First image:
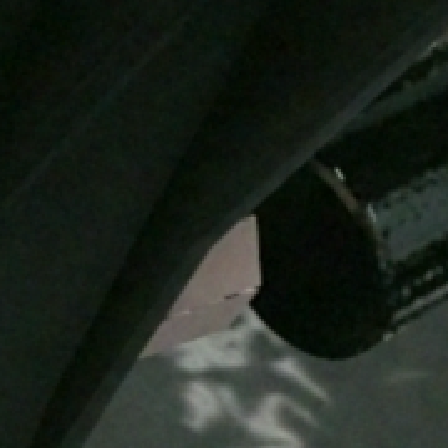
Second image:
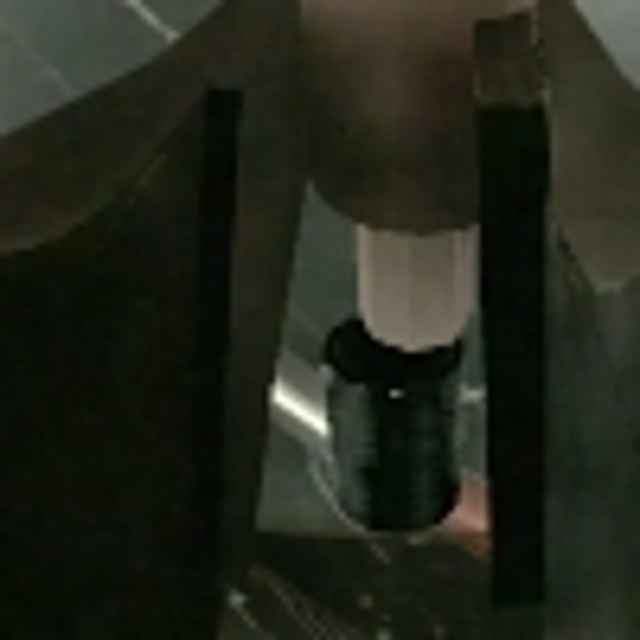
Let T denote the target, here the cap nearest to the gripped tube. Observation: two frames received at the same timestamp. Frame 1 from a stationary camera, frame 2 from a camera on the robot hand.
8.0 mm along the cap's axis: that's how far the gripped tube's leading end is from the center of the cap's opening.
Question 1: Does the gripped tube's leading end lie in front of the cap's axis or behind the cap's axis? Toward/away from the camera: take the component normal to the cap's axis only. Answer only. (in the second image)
in front
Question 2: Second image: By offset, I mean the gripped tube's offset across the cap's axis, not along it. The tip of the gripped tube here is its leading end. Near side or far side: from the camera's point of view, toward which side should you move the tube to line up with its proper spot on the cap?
Far side
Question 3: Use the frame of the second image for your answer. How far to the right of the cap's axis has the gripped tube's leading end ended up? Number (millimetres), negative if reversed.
2.6
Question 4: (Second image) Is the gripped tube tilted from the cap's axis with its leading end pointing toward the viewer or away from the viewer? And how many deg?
10° away
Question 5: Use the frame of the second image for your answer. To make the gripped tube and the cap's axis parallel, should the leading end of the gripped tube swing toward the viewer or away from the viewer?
toward
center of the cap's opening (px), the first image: (298, 250)
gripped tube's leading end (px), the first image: (194, 240)
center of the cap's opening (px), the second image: (393, 348)
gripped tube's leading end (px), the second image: (415, 311)
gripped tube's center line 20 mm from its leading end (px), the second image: (414, 185)
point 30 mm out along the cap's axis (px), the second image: (392, 137)
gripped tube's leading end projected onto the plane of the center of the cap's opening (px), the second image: (415, 363)
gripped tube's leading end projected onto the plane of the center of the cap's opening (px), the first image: (273, 197)
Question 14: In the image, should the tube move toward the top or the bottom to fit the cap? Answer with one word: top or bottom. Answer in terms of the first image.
bottom
